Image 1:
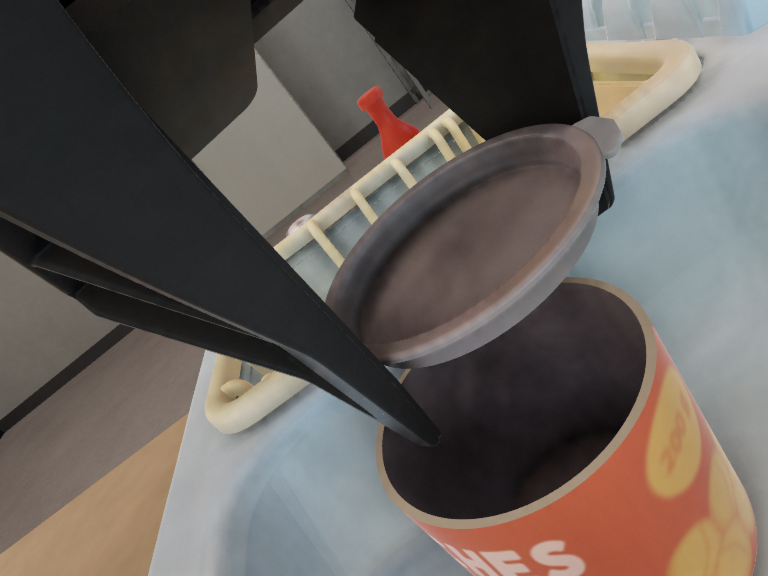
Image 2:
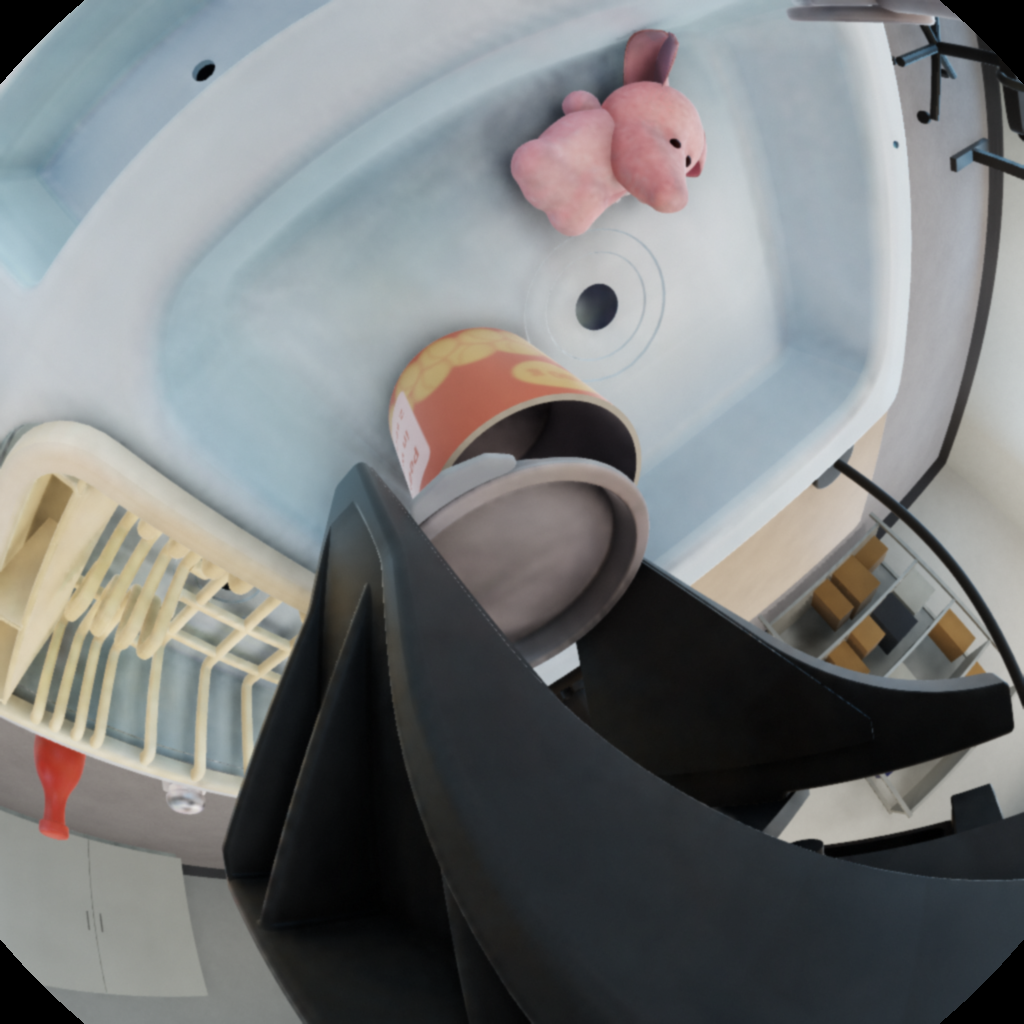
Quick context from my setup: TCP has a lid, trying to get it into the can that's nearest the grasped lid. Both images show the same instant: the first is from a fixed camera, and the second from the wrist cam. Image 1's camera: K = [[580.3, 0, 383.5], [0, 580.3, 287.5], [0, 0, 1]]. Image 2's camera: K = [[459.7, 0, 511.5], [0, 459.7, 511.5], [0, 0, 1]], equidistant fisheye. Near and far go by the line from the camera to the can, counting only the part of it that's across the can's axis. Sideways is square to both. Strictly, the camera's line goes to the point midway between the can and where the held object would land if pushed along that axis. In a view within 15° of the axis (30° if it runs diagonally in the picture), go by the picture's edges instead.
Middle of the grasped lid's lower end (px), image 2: (502, 572)
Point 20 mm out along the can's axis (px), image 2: (577, 554)
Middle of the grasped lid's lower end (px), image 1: (466, 259)
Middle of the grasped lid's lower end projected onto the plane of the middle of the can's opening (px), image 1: (513, 323)
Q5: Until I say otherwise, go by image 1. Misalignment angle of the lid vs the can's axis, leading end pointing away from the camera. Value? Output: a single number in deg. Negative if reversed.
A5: 3
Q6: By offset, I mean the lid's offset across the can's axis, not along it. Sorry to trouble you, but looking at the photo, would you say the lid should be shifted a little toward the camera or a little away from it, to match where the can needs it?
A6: toward
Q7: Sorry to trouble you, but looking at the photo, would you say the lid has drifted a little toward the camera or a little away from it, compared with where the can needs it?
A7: away
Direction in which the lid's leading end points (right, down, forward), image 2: [-0.43, -0.60, 0.67]
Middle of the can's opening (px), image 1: (499, 385)
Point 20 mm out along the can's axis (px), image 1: (445, 318)
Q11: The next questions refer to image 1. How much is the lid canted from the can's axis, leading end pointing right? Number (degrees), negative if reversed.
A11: 2
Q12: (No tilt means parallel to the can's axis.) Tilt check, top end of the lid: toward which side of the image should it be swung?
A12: Right
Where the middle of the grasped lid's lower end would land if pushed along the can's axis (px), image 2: (473, 516)
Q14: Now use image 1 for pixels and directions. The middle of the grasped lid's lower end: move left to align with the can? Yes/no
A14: Yes
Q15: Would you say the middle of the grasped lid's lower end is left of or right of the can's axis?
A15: Right
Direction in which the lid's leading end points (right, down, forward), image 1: [0.61, 0.67, 0.44]
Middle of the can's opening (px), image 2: (541, 502)
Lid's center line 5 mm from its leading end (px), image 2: (512, 588)
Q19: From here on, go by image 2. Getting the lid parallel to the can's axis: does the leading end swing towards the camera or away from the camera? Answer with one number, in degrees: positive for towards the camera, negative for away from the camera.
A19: -2
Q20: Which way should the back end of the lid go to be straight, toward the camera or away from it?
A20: Toward the camera, by 2°.
